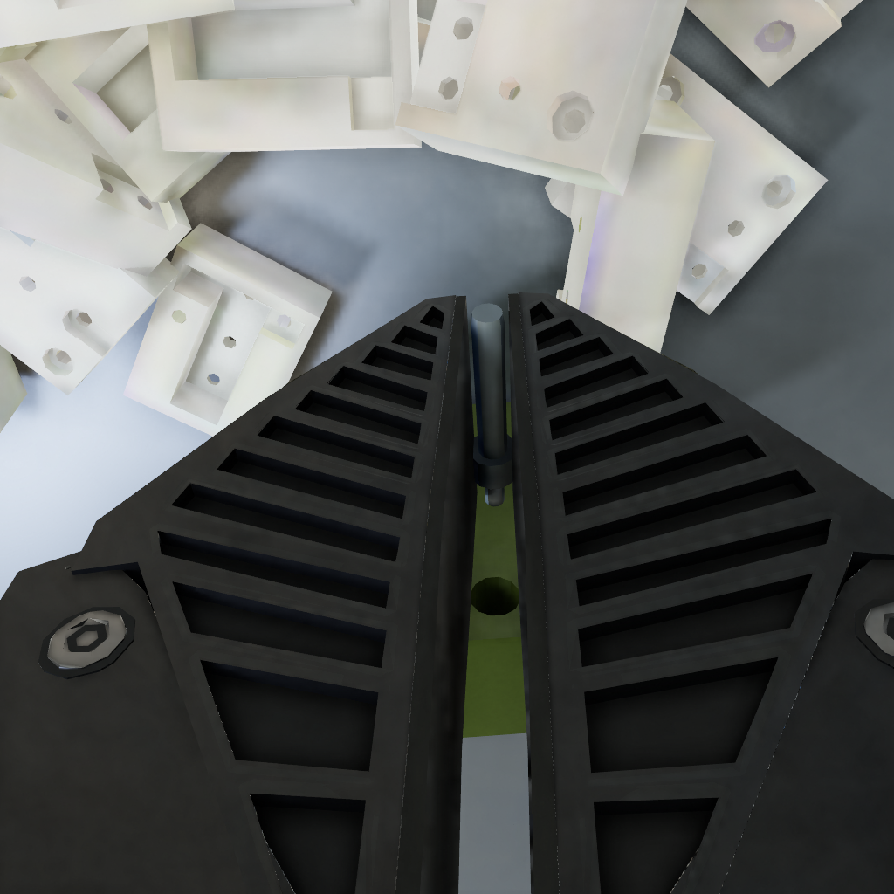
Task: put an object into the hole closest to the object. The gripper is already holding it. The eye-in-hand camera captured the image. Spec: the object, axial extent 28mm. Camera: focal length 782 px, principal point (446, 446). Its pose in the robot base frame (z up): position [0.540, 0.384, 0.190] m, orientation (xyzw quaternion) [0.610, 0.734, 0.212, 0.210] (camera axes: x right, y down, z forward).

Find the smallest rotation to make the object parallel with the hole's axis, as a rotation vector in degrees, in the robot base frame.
[2, -9, -1]
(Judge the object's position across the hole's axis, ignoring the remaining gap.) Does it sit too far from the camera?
No.
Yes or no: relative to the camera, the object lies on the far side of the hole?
No
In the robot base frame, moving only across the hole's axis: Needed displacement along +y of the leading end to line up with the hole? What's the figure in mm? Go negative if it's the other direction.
0.1
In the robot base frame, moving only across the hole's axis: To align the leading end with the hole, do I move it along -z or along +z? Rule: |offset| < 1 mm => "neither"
-z
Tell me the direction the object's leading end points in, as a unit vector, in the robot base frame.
[0.96, 0.22, -0.16]
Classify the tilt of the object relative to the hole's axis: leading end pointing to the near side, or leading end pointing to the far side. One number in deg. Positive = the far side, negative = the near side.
9
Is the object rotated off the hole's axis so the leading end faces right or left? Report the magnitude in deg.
Right, 1 deg
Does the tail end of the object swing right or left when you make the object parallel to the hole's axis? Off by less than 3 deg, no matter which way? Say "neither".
neither
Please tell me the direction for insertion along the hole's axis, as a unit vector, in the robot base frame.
[0.98, 0.20, 0.00]
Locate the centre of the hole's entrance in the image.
(495, 595)
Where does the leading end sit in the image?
(494, 498)
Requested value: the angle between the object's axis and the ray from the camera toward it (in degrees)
42 deg
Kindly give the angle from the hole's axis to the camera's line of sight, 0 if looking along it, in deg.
45 deg
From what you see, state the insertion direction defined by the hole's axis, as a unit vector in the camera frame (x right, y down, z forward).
[0.03, 0.82, 0.57]
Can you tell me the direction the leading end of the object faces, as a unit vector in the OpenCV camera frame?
[0.06, 0.72, 0.69]
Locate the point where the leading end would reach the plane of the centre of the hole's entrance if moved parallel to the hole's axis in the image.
(494, 628)
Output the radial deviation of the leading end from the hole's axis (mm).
6.5 mm
